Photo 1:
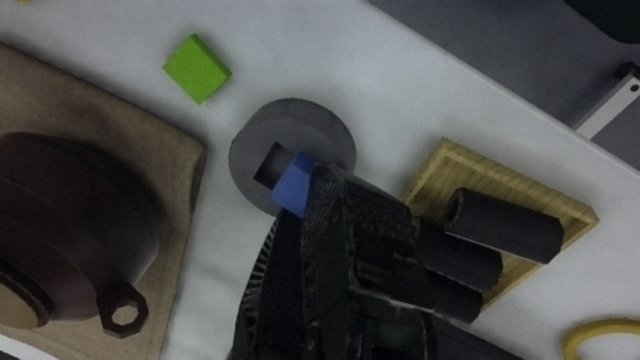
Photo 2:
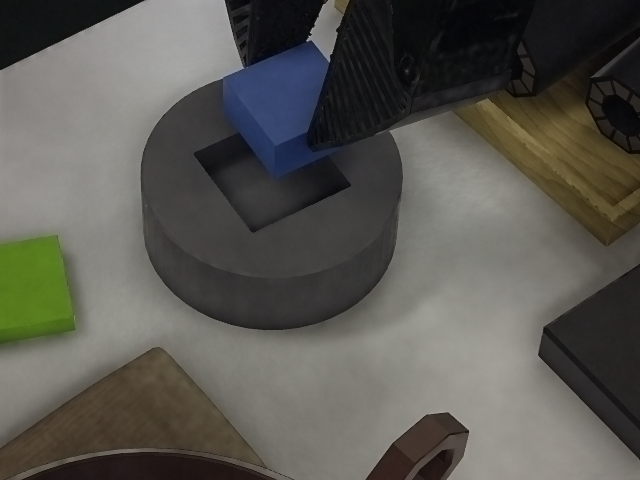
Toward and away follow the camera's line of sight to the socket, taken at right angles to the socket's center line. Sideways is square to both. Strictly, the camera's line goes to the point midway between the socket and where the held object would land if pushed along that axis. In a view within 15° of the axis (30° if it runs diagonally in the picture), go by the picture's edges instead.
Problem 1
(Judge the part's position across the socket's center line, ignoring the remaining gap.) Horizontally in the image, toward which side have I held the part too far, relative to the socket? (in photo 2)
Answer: The right.
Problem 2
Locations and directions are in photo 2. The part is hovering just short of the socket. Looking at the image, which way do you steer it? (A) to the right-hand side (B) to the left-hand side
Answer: B
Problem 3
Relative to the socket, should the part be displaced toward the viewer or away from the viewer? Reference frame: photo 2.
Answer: Toward the viewer
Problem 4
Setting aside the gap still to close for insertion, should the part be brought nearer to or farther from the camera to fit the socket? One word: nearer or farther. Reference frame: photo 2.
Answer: nearer
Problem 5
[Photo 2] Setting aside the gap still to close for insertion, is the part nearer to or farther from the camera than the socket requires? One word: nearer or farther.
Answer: farther
